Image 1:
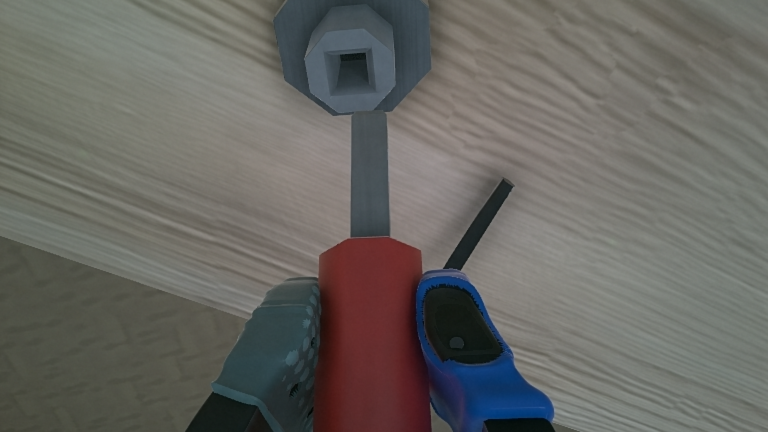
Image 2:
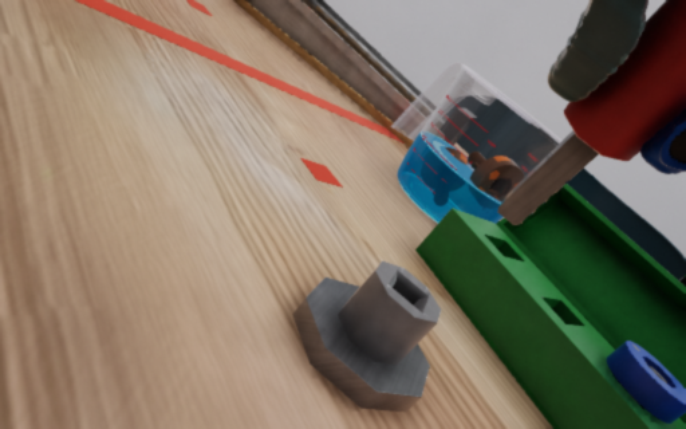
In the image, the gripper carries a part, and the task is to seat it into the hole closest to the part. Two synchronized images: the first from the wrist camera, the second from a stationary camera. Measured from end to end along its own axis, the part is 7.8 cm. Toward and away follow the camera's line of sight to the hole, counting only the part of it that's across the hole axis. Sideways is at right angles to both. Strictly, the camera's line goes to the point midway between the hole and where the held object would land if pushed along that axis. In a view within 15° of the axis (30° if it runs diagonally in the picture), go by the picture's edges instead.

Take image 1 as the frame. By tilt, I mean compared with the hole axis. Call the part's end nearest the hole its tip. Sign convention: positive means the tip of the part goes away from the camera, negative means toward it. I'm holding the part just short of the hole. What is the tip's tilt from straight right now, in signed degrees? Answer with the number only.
-23
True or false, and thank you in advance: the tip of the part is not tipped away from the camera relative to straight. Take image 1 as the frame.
True
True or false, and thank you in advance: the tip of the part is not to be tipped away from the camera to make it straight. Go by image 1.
False
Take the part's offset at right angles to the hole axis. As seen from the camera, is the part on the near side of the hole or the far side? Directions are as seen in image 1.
near
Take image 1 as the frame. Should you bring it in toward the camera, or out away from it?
Out away from it
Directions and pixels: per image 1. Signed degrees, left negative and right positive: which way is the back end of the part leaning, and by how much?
+4°
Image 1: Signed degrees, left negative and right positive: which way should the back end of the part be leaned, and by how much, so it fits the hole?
-4°
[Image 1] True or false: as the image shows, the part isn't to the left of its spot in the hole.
True
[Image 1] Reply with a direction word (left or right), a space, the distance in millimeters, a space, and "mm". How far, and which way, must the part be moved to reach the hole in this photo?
left 6 mm
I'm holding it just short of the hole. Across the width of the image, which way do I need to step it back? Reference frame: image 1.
To the left.
